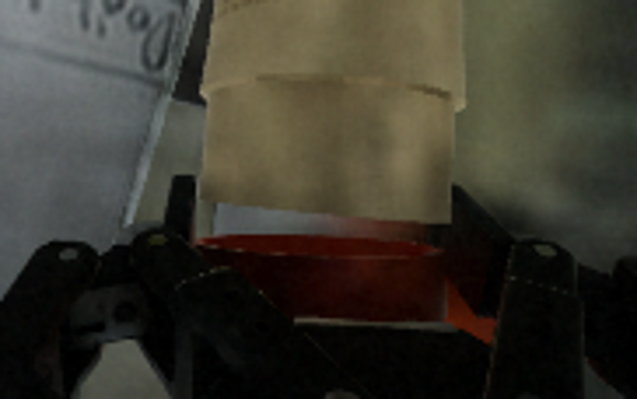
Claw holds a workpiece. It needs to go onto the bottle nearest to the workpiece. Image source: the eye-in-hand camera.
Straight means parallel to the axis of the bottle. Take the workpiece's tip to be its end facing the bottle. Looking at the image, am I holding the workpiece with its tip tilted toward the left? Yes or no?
Yes
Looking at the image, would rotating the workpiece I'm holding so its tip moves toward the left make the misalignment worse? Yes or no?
Yes
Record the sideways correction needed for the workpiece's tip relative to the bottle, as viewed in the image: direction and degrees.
Right, 3.6°
